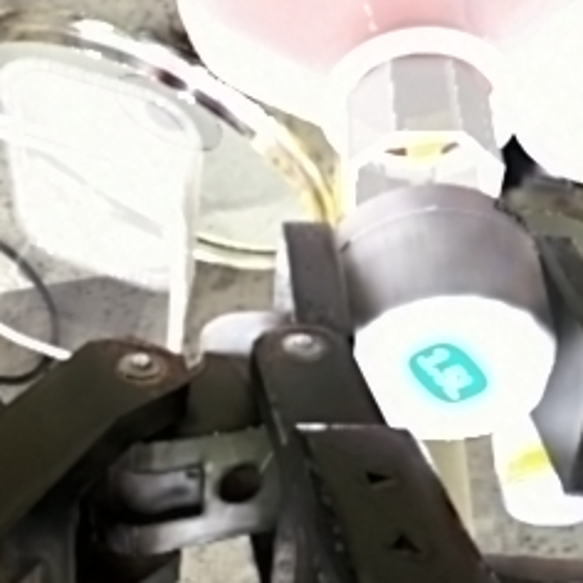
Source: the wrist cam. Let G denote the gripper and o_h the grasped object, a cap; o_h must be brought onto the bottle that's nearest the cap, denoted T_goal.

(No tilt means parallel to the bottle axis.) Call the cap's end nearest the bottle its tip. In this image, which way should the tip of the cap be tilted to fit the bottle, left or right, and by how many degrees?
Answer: Right, 3 degrees
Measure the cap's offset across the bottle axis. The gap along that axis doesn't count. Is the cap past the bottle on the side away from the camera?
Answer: Yes
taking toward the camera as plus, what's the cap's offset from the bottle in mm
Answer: -1.8 mm
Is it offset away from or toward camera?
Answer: Away
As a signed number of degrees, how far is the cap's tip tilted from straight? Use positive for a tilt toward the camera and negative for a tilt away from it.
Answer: -5°
